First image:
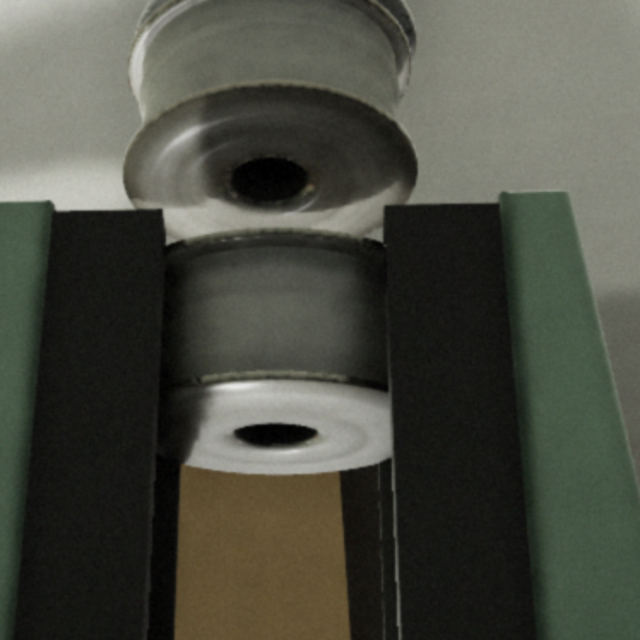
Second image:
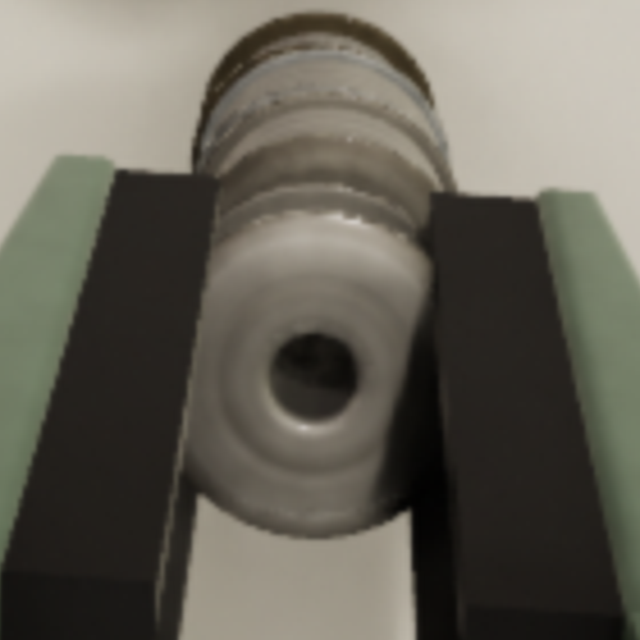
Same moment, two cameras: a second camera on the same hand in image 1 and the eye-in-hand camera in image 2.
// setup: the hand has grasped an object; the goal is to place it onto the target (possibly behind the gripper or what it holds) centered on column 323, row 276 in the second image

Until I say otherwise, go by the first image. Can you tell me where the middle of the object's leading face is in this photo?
[275, 280]
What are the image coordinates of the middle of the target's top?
[269, 186]
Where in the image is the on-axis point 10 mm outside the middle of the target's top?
[270, 300]
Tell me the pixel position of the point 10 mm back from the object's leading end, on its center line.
[276, 413]
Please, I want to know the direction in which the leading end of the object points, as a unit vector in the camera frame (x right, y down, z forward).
[0.03, -0.94, 0.34]
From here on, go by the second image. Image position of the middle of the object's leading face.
[314, 332]
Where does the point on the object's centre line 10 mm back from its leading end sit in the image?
[314, 370]
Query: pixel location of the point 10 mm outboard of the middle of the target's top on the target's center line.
[320, 332]
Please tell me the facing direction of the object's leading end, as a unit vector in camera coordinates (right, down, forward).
[0.01, -0.02, 1.00]
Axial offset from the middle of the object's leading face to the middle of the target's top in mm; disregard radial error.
8.7 mm
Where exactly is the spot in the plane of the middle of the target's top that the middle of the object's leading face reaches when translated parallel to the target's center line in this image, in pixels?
[317, 282]
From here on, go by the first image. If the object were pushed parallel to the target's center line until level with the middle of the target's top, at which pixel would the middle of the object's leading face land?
[274, 181]
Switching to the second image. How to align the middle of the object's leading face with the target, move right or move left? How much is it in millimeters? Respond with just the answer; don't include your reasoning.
Right, 0.4 mm
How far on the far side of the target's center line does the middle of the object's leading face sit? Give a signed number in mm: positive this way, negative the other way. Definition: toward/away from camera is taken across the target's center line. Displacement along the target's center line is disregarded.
+0.6
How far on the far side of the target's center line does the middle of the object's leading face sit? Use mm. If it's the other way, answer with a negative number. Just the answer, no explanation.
+0.6
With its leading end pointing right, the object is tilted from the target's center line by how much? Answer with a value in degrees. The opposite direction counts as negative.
-1
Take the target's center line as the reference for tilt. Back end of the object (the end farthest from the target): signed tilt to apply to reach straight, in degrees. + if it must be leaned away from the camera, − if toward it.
10°
